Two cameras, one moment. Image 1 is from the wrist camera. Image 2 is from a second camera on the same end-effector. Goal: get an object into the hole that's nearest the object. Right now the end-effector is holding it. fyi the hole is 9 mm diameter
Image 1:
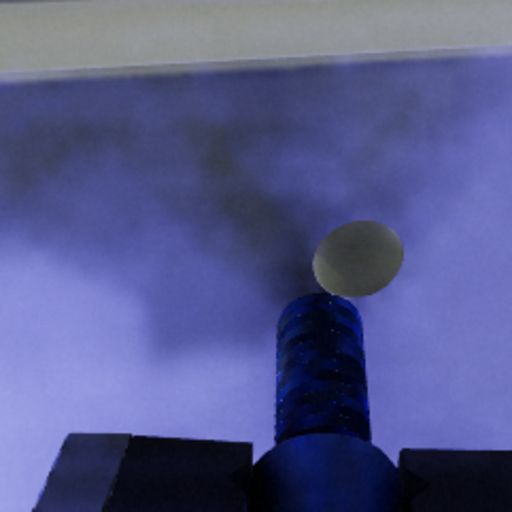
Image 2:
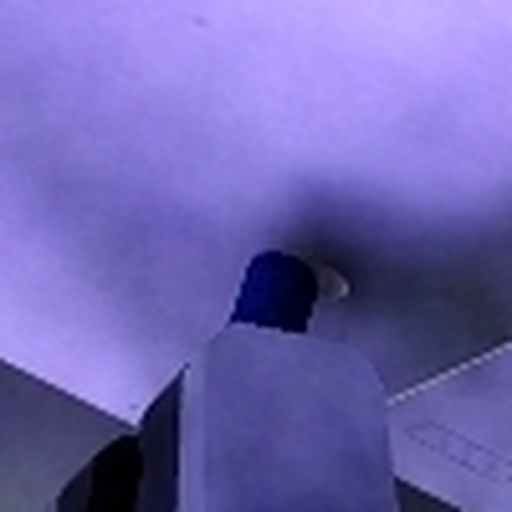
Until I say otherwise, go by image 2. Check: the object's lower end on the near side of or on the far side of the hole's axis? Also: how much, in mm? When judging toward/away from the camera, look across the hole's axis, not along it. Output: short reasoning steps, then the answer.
Image 2: leading end at (284, 276), hole at (309, 278)
Image 1: leading end at (319, 322), hole at (358, 260)
Let g be the gap along the axis, d the offset away from image 2's camera, and s the offset to the right in image 2
s ≈ -2.8 mm
In image 2 it looks 0.7 mm out along the axis: 0.9 g + 0.44 d = 0.7
In image 1 it looks -5.7 mm across the axis (right is positive): 1.0 d + 0.05 s = -5.7
Solving: g = 3.5 mm, d = -5.6 mm
So: Near side, 5.6 mm

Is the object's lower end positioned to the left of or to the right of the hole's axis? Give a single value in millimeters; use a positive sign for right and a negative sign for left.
-2.8

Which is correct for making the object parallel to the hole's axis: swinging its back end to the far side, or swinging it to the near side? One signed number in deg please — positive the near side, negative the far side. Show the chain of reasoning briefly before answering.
If it were straight, the object would be seen about 64° from end-on
It's seen about 53° from end-on
Its back end leans 64 - 53 = 11° to the near side, so its leading end points to the far side
So: -11
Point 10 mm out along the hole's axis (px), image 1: (383, 325)
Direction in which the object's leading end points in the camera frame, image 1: [0.02, -0.40, 0.91]
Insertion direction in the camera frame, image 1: [-0.17, -0.38, 0.91]
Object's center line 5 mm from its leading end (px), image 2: (272, 312)
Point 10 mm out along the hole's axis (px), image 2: (282, 355)
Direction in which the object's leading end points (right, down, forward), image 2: [0.26, -0.64, 0.72]
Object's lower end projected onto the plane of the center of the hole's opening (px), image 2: (294, 249)
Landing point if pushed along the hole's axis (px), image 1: (312, 299)

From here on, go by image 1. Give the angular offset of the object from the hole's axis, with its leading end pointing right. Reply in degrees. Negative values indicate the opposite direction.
+11
